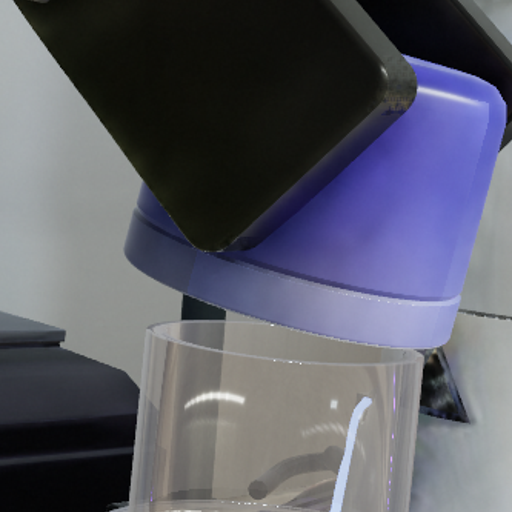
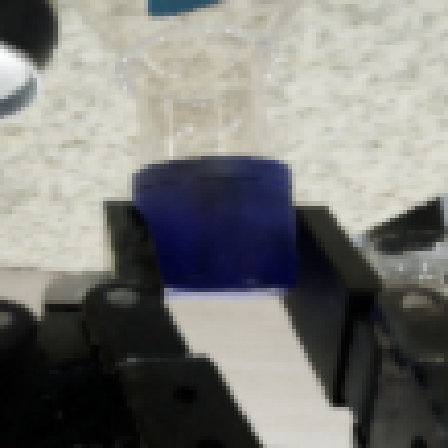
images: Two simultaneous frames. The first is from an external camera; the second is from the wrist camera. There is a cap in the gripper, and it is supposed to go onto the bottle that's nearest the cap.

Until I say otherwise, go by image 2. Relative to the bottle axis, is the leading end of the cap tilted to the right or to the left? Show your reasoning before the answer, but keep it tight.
Leading end at (209, 173)
20 mm back along its center line: (214, 277)
If it were straight, that would be at (219, 274)
The difference has a component of 4.6 px to the left
At about 5.48 px/mm, that's 4.6 / 5.48 = 0.8 mm
Its tail end leans asin(0.8 / 20) = 2° that way, so its leading end points to the right
So: right

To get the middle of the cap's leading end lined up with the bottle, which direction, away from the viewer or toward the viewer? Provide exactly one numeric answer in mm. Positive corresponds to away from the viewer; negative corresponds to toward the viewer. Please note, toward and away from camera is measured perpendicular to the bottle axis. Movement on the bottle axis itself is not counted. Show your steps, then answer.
Image 2: leading end at (209, 173), bottle at (204, 154)
Image 1: leading end at (285, 293), bottle at (284, 341)
Let g be the gap along the axis, d the offset away from image 2's camera, and s the offset to the right in image 2
s ≈ 0.7 mm
In image 2 it looks 3.7 mm out along the axis: 0.92 g + 0.4 d = 3.7
In image 1 it looks -0.4 mm across the axis (right is positive): 0.97 d + 0.23 s = -0.4
Solving: g = 4.3 mm, d = -0.6 mm
So: 0.6

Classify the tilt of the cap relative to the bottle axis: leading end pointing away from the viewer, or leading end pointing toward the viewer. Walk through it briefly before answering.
If it were straight, the cap would be seen about 68° from end-on
It's seen about 78° from end-on
Its tail end leans 78 - 68 = 10° away from the viewer, so its leading end points toward the viewer
So: toward
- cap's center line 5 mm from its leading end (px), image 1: (299, 241)
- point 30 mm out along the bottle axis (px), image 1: (317, 12)
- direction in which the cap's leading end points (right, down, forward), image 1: [-0.26, 0.96, 0.09]
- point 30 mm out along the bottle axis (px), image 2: (218, 305)
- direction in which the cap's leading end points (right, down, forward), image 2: [-0.01, -0.98, 0.22]
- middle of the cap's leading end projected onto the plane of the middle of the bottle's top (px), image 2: (208, 153)
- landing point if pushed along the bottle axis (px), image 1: (280, 340)
